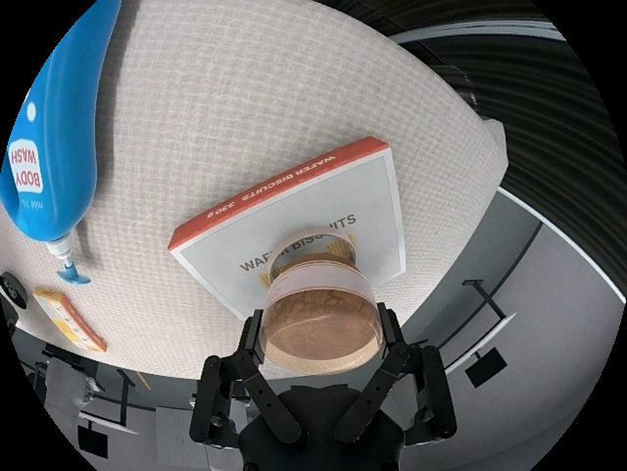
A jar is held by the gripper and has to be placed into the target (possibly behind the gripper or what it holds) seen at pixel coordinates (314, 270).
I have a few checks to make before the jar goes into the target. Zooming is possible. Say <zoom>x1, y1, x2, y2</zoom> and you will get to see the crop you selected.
<zoom>200, 160, 410, 370</zoom>
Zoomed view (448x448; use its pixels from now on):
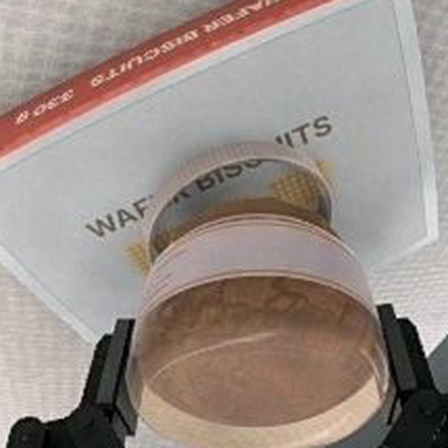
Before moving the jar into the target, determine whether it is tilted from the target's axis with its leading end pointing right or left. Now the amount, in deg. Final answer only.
right, 13 degrees
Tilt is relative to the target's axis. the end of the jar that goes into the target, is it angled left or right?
right
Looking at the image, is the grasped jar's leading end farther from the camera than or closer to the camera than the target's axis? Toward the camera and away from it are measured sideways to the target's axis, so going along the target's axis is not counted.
farther
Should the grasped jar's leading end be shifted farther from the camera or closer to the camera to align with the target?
closer
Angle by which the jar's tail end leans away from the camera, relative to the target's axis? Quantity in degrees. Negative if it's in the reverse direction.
-11
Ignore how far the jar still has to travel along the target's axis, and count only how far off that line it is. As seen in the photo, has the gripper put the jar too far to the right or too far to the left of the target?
It has put it too far to the left.
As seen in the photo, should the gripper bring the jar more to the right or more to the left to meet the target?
It should bring it more to the right.
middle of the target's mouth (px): (244, 236)
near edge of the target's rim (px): (218, 169)
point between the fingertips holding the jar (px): (254, 321)
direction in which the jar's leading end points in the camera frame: [0.01, -0.48, 0.88]
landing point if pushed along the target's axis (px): (242, 243)
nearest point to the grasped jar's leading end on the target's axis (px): (256, 268)
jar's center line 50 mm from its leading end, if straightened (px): (297, 382)
